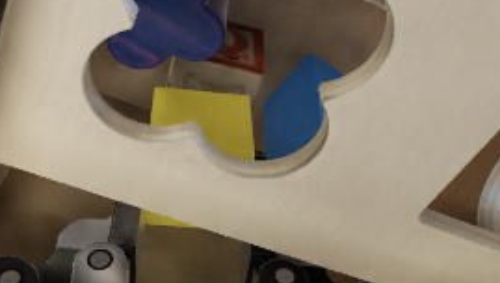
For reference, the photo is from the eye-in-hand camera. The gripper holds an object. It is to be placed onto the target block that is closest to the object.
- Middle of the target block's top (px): (209,100)
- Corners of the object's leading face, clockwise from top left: (154,85), (249,94), (235,162), (149,154)
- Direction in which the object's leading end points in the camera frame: [-0.02, -0.64, 0.77]
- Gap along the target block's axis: 10 mm
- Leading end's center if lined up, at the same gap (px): (208,117)
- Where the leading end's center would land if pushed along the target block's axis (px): (199,108)
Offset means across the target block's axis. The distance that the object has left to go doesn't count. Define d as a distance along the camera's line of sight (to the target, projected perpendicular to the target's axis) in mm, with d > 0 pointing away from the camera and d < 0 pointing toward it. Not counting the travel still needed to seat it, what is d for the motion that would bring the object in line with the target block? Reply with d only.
-4
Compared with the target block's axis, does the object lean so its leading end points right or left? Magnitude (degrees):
3.5 degrees left
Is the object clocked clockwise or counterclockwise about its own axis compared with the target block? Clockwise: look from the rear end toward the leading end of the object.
Counterclockwise
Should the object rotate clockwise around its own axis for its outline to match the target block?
Yes
